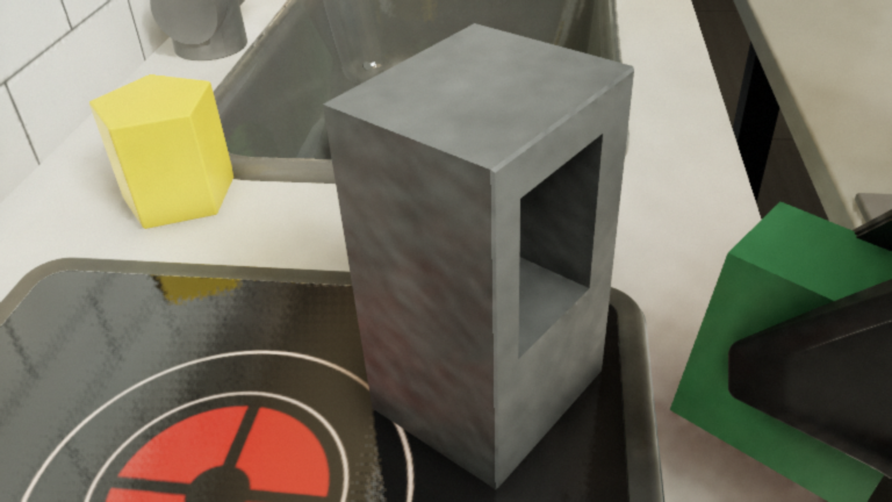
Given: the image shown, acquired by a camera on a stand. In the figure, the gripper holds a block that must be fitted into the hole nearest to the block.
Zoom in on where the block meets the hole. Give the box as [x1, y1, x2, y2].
[472, 0, 892, 420]
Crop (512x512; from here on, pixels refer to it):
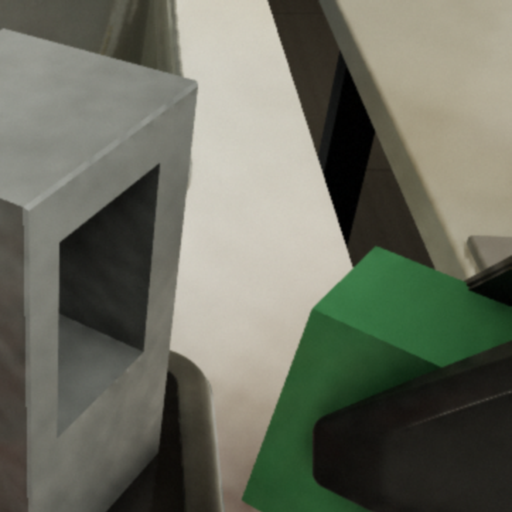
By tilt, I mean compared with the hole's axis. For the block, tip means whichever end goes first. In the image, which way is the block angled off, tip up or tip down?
Tip up
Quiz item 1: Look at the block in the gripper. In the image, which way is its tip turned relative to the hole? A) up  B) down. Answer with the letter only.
A
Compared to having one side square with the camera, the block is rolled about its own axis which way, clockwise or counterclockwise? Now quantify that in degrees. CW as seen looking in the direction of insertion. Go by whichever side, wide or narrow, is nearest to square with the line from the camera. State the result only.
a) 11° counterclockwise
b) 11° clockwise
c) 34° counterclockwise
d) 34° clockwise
c
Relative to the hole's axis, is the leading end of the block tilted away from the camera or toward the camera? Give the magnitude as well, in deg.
2° toward
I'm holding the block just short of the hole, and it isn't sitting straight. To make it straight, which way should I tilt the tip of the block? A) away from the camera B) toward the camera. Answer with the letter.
A
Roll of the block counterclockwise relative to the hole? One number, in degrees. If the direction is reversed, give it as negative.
-8
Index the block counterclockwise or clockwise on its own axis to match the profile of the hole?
Counterclockwise
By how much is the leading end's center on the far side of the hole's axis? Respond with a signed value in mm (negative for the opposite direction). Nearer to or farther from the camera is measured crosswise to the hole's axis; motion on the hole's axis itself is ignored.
+18.4
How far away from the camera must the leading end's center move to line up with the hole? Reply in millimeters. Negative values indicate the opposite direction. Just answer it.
-18.4
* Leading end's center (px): (307, 374)
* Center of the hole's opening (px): (107, 304)
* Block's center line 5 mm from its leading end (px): (336, 389)
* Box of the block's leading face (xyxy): [241, 245, 375, 500]
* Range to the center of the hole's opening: 15.6 cm
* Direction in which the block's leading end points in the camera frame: [-0.77, -0.42, 0.48]
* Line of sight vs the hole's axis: 66°
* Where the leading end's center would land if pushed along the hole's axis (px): (151, 308)
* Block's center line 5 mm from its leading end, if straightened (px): (337, 387)
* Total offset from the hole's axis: 18.5 mm
